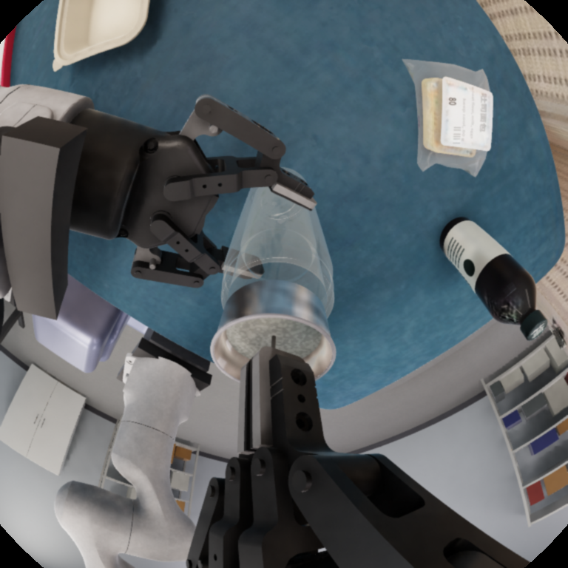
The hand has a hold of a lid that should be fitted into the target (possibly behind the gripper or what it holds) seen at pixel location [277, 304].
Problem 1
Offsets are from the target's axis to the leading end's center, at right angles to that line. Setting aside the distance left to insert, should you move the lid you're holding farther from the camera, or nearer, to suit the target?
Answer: Farther
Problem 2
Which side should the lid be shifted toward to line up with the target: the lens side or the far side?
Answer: the far side
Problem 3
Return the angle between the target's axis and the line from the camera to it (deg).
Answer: 43 degrees
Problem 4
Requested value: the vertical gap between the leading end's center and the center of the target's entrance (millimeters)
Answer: 20 mm
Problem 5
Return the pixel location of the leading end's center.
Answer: (274, 320)
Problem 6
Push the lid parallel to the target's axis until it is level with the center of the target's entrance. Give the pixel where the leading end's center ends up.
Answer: (275, 293)
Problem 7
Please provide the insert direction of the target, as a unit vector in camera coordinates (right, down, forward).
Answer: [0.00, -0.62, 0.79]
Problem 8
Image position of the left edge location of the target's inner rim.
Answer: (227, 302)
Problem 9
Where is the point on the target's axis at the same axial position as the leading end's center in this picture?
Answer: (276, 332)
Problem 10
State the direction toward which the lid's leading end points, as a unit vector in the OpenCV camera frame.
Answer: [0.01, -0.61, 0.79]
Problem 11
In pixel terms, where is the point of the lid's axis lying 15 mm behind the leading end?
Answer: (273, 346)
